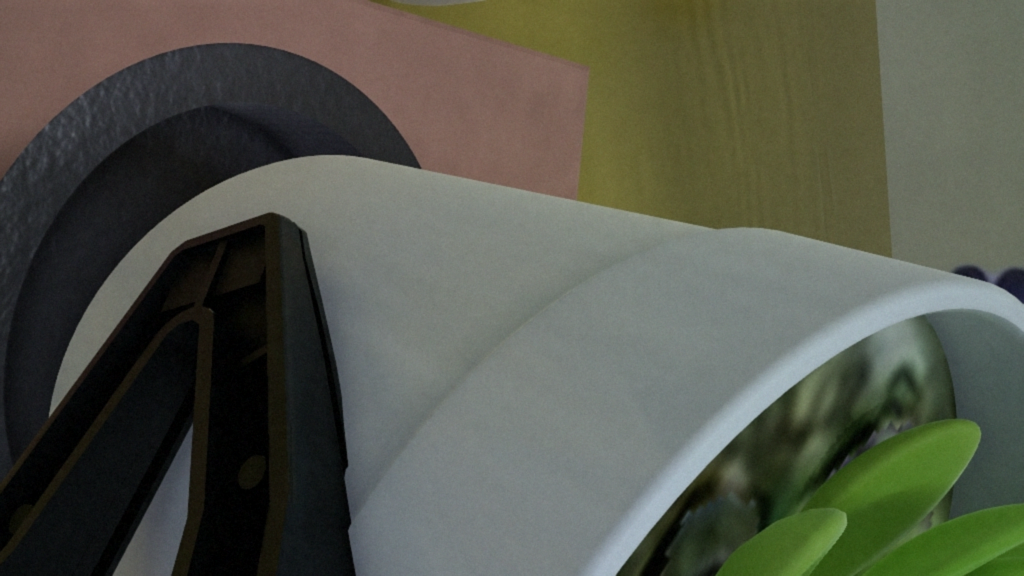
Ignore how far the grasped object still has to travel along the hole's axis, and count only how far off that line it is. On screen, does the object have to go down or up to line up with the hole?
Up
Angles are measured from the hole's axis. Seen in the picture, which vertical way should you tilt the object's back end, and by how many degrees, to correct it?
Up, 14.3°
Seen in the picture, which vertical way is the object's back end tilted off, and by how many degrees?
Down, 14.3°
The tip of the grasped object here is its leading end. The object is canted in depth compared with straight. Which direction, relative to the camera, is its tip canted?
Away from the camera
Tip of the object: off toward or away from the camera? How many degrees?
Away, 4.8°
